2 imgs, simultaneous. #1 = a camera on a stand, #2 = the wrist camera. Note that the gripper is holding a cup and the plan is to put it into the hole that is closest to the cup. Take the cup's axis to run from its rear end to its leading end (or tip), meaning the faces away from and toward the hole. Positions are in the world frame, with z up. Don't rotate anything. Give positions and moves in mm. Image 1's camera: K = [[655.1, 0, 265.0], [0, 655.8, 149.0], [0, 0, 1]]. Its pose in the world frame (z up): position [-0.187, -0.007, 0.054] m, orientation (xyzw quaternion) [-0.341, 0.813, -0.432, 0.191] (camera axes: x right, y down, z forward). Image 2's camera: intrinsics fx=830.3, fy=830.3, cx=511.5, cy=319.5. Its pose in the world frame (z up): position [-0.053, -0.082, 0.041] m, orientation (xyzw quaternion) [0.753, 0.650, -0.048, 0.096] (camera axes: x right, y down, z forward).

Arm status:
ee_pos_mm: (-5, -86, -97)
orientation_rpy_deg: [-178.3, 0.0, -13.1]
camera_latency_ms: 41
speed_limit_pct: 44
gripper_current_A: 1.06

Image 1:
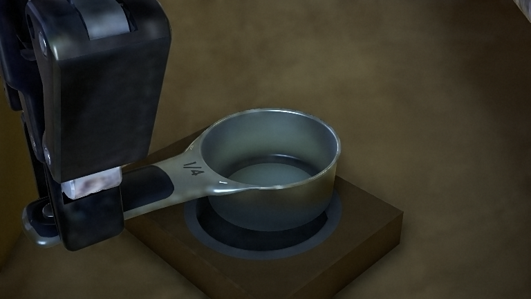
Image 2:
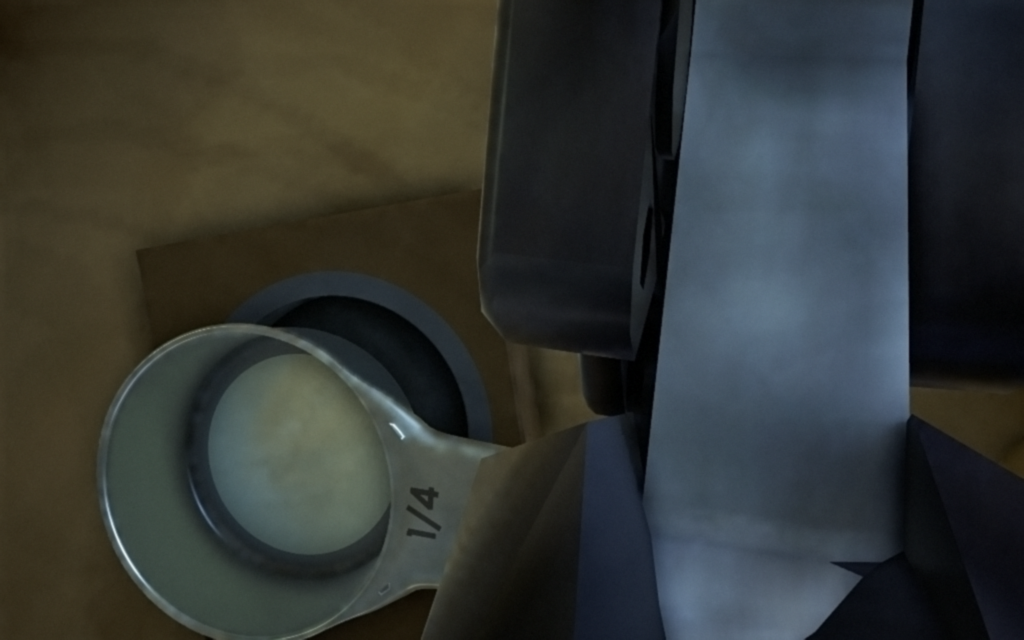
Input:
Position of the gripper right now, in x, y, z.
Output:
(-5, -86, -97)
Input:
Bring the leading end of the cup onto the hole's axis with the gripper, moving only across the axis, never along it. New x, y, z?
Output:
(-9, -78, -97)
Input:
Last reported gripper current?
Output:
1.06 A
